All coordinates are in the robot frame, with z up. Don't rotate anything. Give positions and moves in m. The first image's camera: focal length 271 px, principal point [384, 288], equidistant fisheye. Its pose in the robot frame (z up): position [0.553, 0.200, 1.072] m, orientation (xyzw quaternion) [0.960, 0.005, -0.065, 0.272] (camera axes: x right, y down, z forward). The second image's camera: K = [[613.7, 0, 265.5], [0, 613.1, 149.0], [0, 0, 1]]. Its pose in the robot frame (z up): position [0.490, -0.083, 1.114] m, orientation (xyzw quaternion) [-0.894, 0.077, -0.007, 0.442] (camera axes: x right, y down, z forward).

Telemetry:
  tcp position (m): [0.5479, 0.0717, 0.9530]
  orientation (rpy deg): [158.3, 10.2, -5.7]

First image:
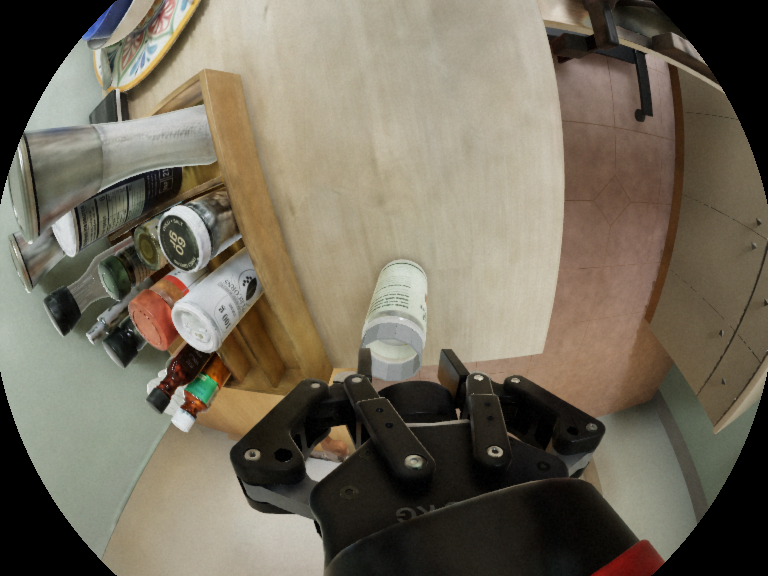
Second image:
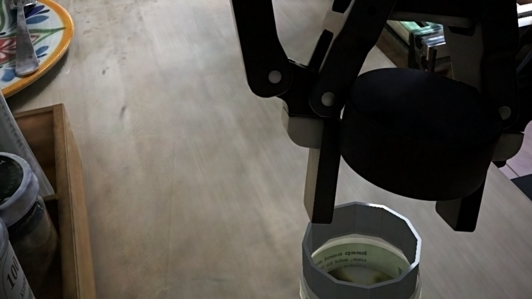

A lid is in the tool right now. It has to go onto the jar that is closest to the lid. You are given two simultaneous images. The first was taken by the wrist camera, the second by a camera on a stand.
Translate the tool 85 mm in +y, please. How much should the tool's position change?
[0.0000, 0.0850, 0.0000]
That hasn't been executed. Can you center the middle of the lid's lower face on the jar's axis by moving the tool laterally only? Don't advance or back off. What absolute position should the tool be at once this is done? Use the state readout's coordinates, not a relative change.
[0.5327, 0.0701, 0.9530]
